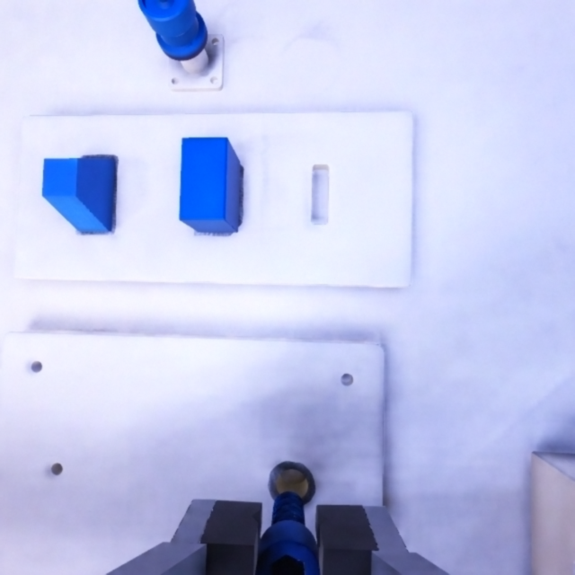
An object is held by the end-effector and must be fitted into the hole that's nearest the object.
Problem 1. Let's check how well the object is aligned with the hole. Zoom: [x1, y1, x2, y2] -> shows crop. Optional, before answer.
[180, 395, 360, 575]
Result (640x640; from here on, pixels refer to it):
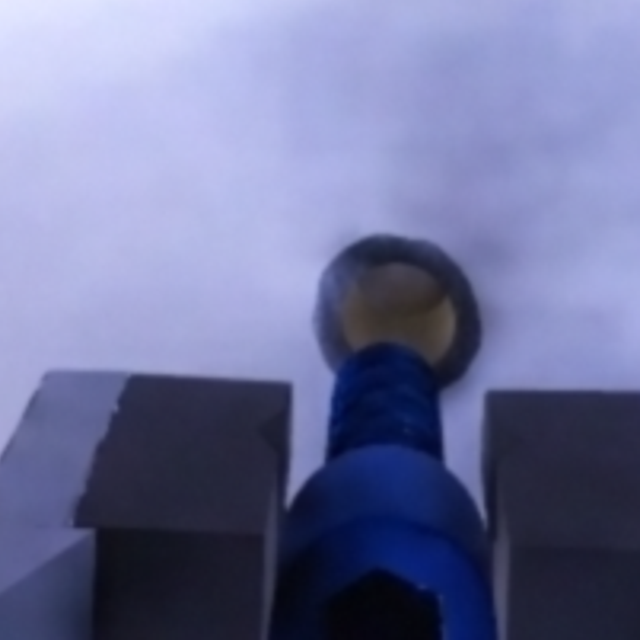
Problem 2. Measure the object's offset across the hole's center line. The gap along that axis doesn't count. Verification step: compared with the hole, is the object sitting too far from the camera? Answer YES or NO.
YES
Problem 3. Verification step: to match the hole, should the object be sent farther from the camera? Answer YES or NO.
NO
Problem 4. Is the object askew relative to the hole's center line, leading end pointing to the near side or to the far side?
Far side
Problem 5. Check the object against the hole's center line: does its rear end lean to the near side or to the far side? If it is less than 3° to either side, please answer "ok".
Near side
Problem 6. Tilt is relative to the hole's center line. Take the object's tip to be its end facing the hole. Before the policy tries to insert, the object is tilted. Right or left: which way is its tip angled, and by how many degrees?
Left, 3.0 degrees
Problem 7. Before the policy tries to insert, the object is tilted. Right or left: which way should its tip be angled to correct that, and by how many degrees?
Right, 3.0 degrees
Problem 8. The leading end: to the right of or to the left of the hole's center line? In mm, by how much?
0.2 mm left
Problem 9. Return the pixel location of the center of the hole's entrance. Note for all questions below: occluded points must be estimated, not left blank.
(397, 321)
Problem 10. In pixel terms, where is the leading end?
(385, 396)
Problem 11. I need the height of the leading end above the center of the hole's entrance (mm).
3.0
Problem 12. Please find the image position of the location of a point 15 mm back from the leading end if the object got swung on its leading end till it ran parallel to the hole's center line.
(369, 528)
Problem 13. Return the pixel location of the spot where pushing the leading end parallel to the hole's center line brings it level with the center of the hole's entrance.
(388, 374)
